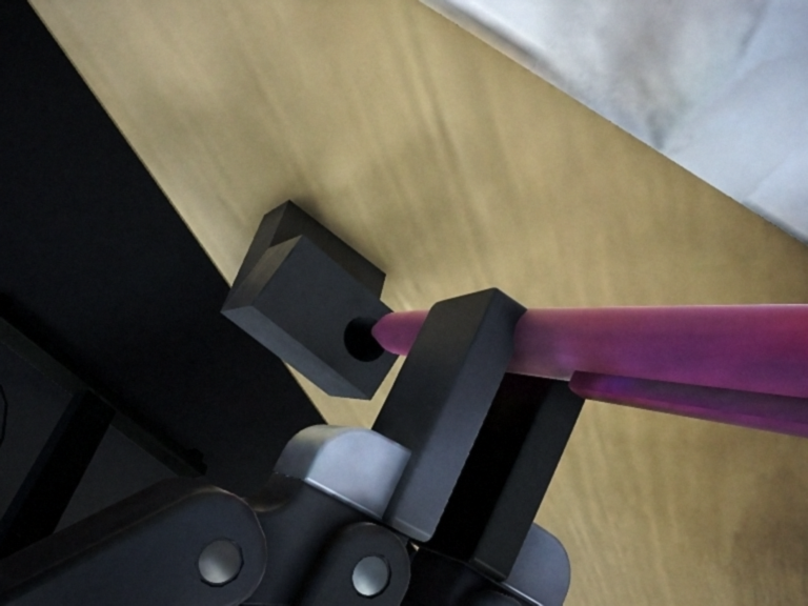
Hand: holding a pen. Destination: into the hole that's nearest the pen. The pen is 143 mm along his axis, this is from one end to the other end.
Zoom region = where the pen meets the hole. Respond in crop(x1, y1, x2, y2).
crop(280, 210, 460, 390)
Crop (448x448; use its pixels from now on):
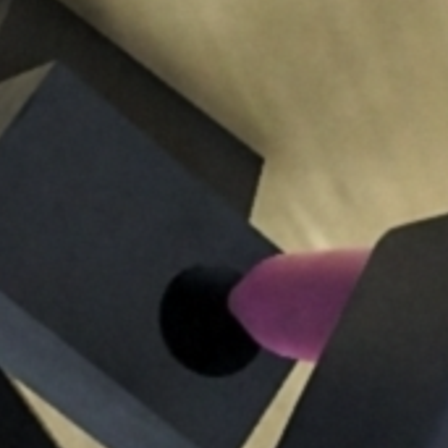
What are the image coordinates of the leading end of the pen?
[241, 301]
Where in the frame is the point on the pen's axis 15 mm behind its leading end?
[297, 305]
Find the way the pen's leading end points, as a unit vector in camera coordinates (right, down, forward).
[-0.37, 0.01, 0.93]
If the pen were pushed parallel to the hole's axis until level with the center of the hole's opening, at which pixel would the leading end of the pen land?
[197, 305]
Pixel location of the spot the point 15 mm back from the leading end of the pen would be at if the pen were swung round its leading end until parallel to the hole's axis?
[314, 296]
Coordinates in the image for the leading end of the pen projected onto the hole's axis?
[258, 317]
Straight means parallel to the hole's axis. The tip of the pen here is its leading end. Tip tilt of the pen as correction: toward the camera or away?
As correction, the tip should be tilted 6.7° toward the camera.
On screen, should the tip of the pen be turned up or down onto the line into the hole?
down
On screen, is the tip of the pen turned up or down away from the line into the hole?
up
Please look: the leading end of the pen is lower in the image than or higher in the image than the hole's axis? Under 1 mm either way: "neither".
Higher
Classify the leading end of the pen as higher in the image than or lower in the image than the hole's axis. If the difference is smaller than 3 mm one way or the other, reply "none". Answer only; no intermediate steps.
none
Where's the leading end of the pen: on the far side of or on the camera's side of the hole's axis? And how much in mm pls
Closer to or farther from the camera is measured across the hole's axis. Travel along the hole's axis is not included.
1.7 mm to the camera's side
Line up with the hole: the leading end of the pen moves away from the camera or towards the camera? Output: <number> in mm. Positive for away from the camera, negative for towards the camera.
1.7
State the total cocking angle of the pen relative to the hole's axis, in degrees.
7.3
